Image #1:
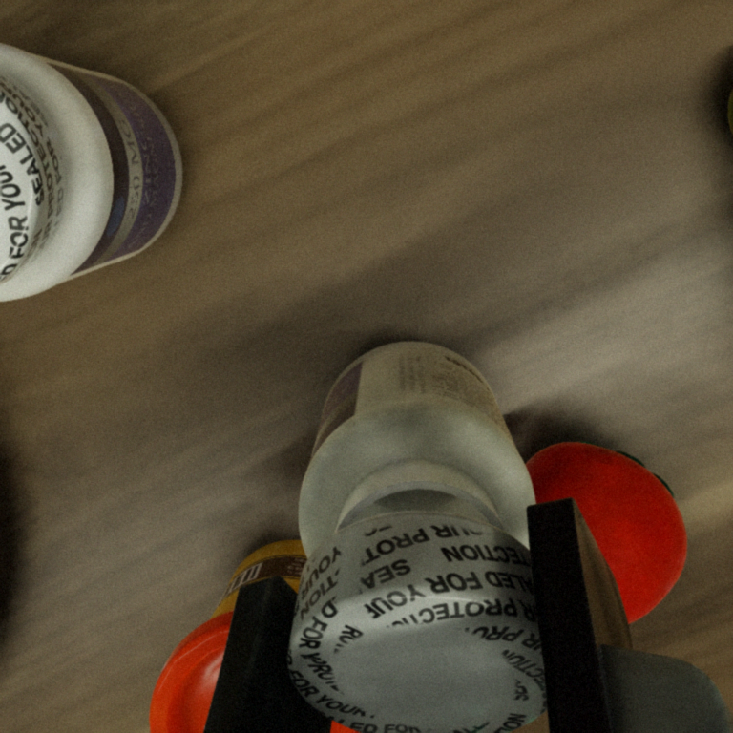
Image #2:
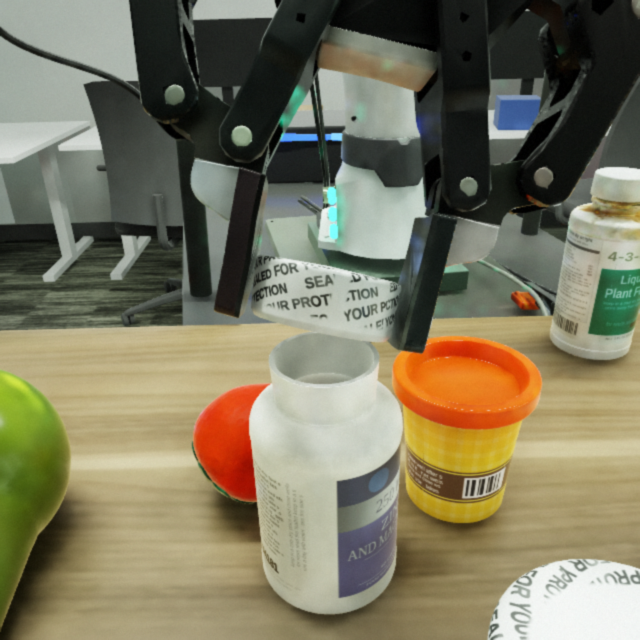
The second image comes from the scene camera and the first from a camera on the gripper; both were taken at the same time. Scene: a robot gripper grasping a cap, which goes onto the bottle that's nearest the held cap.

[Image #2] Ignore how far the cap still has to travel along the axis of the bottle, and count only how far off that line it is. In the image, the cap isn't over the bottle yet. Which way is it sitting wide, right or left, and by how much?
Left, 1 mm

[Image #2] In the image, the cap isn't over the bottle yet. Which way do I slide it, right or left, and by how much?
Right, 1 mm

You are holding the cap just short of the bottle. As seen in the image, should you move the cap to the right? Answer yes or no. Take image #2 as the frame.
Yes

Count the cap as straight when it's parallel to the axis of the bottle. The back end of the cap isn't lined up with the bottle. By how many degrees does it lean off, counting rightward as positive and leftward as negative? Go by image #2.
+12°

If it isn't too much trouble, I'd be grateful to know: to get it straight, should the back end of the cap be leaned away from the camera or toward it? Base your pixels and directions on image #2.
Toward

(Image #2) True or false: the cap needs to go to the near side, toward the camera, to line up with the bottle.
False

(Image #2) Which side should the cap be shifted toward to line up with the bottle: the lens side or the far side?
the far side
